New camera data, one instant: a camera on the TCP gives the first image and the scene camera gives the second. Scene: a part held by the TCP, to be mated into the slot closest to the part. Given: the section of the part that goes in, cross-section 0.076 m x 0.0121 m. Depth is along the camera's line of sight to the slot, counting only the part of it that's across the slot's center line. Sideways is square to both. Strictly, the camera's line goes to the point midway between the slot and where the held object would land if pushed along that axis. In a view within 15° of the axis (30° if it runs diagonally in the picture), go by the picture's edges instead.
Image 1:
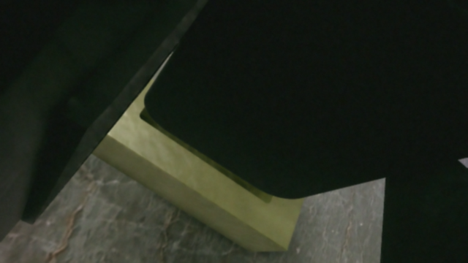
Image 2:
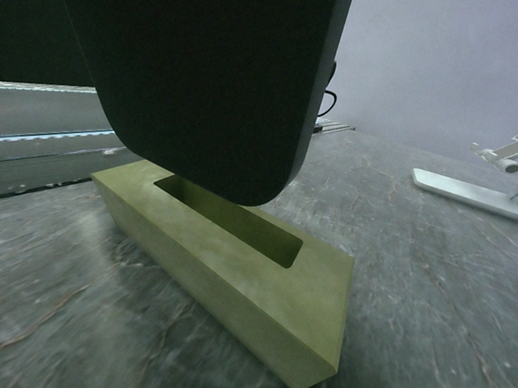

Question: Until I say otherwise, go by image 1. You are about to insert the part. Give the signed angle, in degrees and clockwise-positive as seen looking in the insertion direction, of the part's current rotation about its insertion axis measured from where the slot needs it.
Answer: -2°

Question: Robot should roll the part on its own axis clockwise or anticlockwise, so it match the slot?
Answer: clockwise

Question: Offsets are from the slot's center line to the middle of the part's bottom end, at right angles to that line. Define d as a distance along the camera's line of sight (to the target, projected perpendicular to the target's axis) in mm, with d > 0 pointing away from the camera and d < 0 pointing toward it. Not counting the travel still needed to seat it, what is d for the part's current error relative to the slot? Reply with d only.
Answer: -10.8

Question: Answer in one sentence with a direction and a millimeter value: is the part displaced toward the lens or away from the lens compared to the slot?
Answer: It is displaced 10.8 mm toward the lens.
